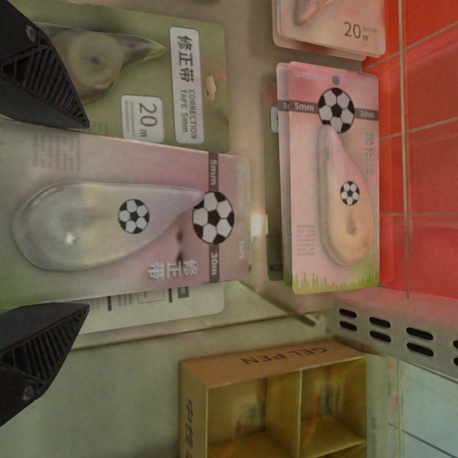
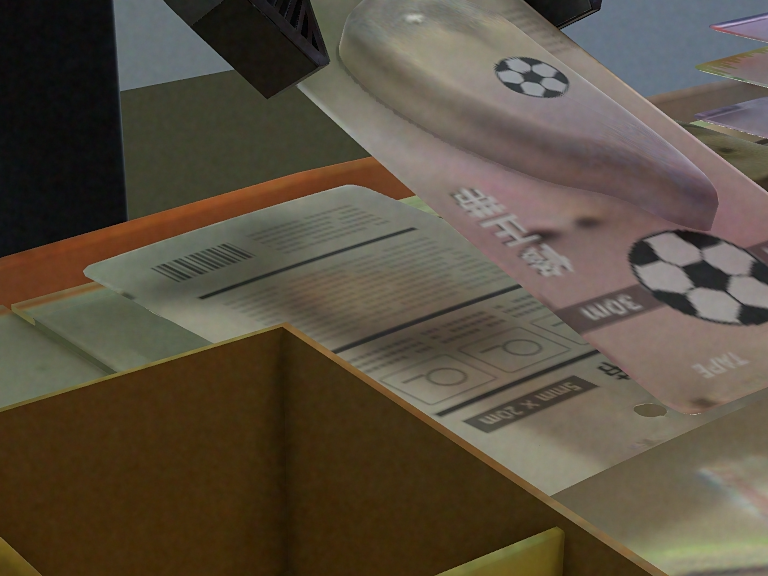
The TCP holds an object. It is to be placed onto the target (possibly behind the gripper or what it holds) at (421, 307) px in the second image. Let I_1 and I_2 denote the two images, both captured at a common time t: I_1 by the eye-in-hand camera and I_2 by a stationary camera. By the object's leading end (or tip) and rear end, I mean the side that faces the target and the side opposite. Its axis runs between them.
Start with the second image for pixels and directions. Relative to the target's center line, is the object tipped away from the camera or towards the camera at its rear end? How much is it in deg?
15 degrees towards
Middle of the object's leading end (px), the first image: [139, 216]
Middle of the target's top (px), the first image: [97, 254]
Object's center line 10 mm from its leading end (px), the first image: [149, 216]
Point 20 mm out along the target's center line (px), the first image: [101, 256]
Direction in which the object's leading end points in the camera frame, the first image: [-0.67, -0.02, 0.74]
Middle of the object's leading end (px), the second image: [548, 154]
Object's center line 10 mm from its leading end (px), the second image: [559, 117]
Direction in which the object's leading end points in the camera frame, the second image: [-0.18, 0.77, 0.61]
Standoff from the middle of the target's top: 38.0 mm
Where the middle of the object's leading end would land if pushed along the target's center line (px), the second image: [541, 309]
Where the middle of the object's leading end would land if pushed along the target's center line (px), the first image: [127, 218]

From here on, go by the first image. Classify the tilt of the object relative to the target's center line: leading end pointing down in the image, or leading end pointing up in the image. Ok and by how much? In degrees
1 degree up
